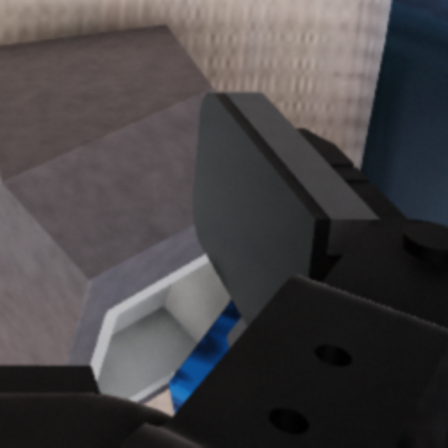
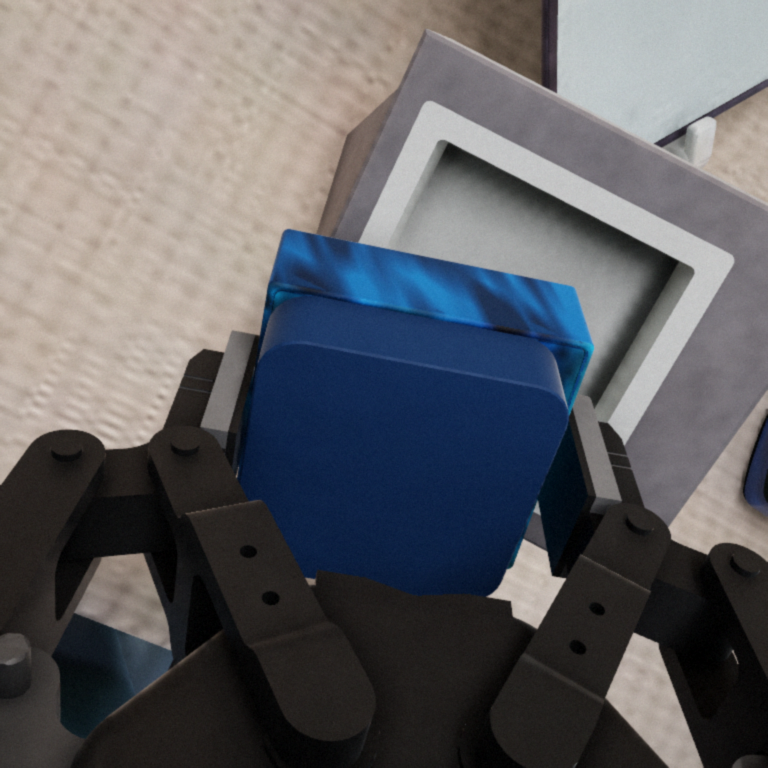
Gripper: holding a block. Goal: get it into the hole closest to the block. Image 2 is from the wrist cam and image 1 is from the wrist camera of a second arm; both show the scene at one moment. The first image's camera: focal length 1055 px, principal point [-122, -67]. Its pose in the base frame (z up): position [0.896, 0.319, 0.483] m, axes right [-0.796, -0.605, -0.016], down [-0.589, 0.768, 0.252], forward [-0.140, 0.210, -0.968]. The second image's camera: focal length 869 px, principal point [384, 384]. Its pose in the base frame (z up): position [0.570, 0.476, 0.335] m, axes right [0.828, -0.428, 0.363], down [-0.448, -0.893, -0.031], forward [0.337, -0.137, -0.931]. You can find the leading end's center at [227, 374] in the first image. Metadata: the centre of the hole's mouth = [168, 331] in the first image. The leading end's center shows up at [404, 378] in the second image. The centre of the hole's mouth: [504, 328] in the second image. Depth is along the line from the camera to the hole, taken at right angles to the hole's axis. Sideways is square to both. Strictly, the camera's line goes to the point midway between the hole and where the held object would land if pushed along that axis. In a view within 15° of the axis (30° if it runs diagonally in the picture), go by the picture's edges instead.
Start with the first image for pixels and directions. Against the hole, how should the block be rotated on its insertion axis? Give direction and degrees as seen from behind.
Clockwise 12°
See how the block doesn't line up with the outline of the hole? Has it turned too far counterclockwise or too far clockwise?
counterclockwise
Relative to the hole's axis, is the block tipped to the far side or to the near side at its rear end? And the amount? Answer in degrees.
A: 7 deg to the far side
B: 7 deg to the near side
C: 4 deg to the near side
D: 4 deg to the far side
B
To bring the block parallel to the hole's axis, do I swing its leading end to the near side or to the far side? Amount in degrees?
7 deg to the near side
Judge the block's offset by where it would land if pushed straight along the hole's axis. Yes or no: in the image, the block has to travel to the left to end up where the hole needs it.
Yes
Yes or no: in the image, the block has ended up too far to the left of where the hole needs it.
No
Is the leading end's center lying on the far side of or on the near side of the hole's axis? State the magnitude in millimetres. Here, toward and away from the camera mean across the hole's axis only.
22.7 mm to the far side
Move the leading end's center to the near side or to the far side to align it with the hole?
Near side
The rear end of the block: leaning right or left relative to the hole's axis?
Right
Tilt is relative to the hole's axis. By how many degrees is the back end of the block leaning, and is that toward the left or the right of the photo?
18°, toward the right.
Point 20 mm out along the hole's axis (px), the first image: [209, 375]
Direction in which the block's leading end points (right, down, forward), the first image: [-0.66, -0.21, 0.72]
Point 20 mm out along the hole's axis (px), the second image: [497, 350]
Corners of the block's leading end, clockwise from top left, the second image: [283, 224], [589, 288], [502, 501], [245, 455]
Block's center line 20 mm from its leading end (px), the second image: [404, 430]
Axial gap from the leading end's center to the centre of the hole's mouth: 17.6 mm
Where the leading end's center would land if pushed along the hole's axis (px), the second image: [417, 357]
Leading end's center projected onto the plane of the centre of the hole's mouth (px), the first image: [192, 337]
